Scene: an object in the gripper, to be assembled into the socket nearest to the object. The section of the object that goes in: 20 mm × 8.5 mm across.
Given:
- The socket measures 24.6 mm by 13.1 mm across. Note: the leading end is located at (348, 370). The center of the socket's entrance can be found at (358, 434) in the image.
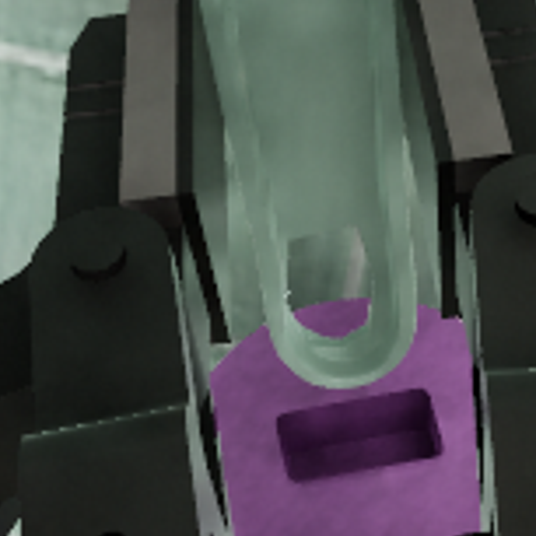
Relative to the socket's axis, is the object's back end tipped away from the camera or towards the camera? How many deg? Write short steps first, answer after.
Leading end at (348, 370)
50 mm back along its center line: (308, 92)
If it were straight, that would be at (313, 112)
The difference has a component of 21.5 px away from the camera
At about 5.85 px/mm, that's 21.5 / 5.85 = 3.7 mm
Its back end leans asin(3.7 / 50) = 4° that way, so its leading end points towards the camera
=> Away, 4°
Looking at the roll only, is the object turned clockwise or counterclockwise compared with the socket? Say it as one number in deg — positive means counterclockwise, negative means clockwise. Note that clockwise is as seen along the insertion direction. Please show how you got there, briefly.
Across its leading end, its midline runs from (314, 374) to (381, 366)
Matched to the socket, that would run from (315, 376) to (380, 364)
So it's rolled about 5° clockwise
=> -5
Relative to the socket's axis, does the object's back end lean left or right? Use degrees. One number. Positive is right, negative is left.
0
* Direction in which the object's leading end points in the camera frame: [0.14, 0.68, 0.72]
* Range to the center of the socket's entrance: 20.2 cm
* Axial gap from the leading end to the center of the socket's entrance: 16.7 mm
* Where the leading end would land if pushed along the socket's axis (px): (356, 434)
